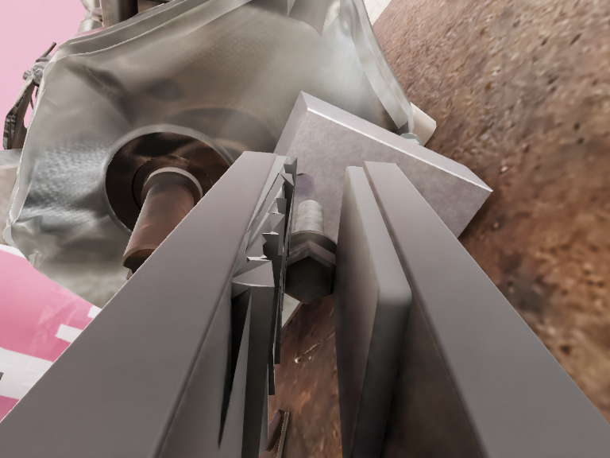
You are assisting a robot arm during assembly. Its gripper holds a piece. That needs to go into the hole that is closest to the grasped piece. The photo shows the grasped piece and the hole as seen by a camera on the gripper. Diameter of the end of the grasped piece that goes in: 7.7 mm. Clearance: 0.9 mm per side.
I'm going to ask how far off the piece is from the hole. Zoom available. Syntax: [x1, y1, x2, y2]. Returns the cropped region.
[170, 110, 370, 310]
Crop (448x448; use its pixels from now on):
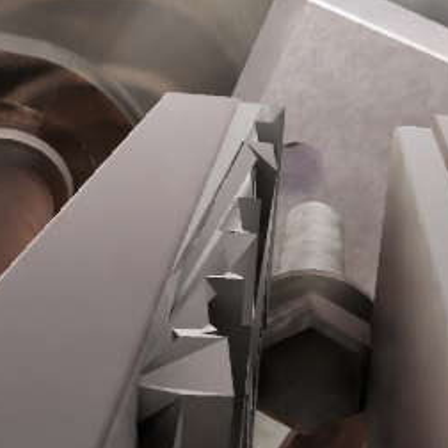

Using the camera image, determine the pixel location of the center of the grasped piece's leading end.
[313, 230]

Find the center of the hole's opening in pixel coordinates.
[296, 171]

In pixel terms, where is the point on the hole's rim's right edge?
[326, 164]

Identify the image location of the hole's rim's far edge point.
[302, 198]

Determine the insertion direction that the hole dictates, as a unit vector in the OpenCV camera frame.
[-0.10, -0.52, 0.85]

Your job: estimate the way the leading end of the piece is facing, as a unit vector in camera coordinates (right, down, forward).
[0.02, -0.40, 0.92]

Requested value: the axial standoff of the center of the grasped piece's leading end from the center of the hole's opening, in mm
24.0

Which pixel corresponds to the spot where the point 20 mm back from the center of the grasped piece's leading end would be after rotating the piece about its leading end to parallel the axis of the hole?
[333, 320]

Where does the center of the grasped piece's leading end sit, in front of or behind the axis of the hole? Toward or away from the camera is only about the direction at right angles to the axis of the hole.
in front

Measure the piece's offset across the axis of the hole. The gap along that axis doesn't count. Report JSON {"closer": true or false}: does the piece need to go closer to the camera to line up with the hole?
{"closer": false}

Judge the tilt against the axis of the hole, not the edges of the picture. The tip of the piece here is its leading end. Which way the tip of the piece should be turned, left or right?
It should be turned to the left.

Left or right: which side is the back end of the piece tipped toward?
Left

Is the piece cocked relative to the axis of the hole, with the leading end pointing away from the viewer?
yes

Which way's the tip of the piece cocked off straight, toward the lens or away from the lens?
Away
